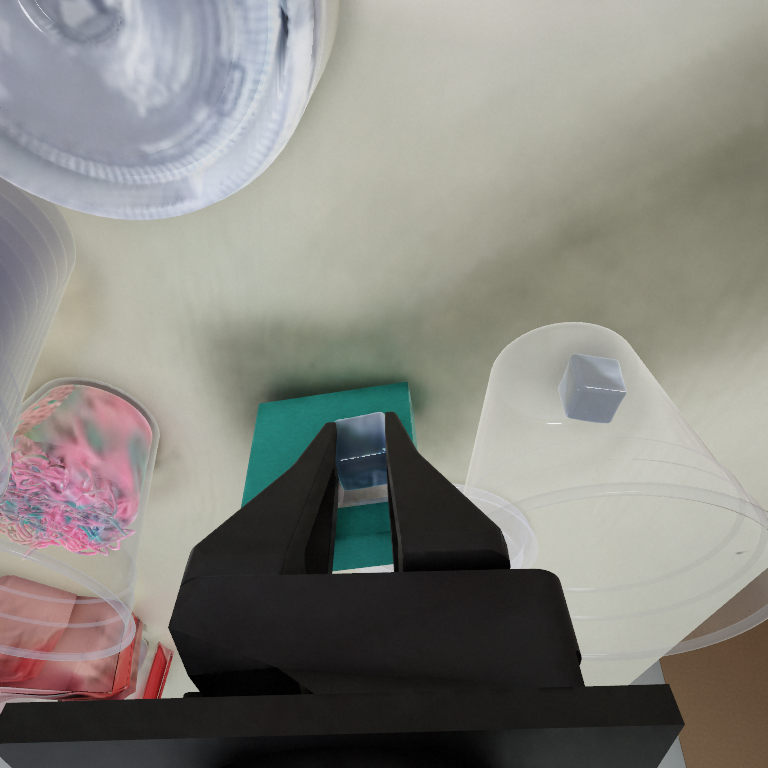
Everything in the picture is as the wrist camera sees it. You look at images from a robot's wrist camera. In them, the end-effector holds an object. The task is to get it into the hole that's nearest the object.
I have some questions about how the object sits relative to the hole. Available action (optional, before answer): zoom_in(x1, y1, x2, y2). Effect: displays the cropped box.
zoom_in(310, 400, 440, 530)
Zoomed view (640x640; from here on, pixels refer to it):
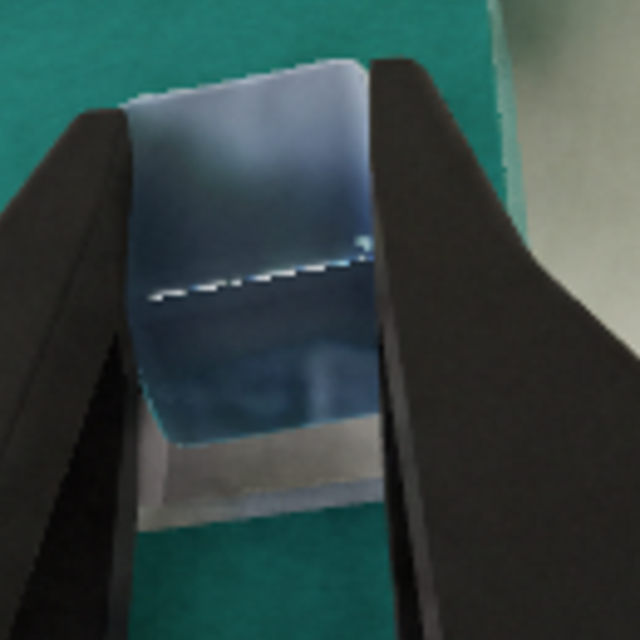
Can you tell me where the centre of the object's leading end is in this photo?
(292, 327)
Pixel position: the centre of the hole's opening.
(273, 369)
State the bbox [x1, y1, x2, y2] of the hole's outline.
[122, 237, 430, 510]
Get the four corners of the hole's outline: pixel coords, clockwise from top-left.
(130, 276), (415, 237), (430, 470), (122, 510)
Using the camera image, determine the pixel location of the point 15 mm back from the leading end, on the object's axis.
(249, 199)
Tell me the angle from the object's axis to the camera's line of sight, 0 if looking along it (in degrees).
35°
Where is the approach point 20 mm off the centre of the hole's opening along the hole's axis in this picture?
(215, 183)
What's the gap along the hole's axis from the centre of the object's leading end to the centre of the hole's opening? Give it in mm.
6.2 mm
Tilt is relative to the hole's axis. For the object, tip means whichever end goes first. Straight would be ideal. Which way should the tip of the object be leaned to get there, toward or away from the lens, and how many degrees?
Toward the lens, 5°
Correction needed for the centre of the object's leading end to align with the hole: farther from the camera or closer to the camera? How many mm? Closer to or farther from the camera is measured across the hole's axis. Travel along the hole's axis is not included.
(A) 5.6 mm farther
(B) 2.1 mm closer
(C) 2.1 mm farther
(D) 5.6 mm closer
C
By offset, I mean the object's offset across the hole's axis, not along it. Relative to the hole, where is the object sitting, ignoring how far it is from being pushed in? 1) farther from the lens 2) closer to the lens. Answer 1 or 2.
2
